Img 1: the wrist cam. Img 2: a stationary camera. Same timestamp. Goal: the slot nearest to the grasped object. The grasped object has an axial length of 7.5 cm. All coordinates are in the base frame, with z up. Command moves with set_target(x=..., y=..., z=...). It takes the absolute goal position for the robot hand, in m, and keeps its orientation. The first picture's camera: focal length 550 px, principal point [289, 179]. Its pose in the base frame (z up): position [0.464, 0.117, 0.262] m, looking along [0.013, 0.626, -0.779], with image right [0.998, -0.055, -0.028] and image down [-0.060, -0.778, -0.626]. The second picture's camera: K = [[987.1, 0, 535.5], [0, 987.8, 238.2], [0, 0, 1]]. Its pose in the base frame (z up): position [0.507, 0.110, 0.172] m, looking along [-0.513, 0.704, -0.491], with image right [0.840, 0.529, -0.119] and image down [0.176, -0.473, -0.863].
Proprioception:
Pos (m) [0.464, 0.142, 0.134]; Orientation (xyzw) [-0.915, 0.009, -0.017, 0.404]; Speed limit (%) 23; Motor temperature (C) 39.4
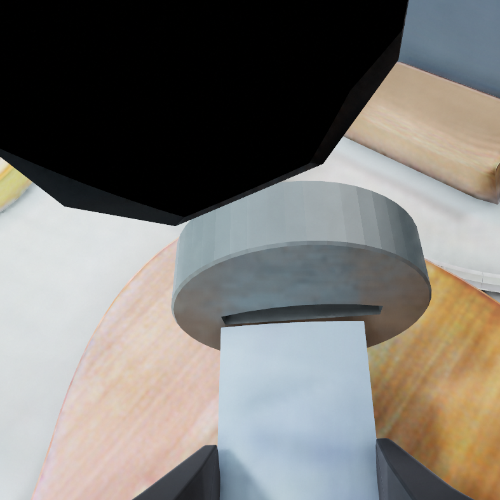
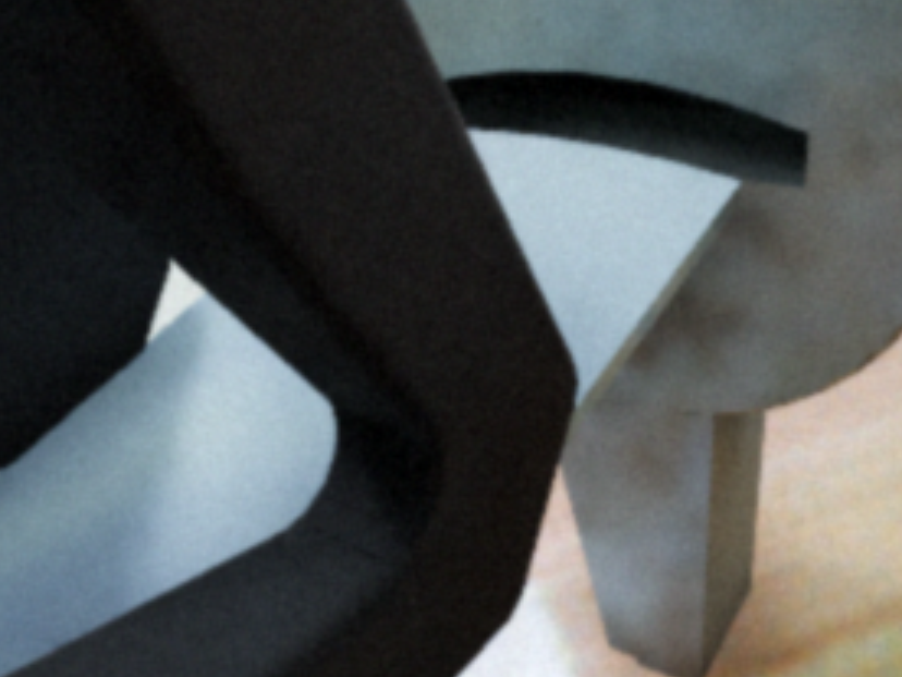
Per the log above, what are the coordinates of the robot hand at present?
[0.464, 0.142, 0.134]

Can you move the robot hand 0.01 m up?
set_target(x=0.464, y=0.142, z=0.144)

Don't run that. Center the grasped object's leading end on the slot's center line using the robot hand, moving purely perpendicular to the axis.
set_target(x=0.466, y=0.142, z=0.137)
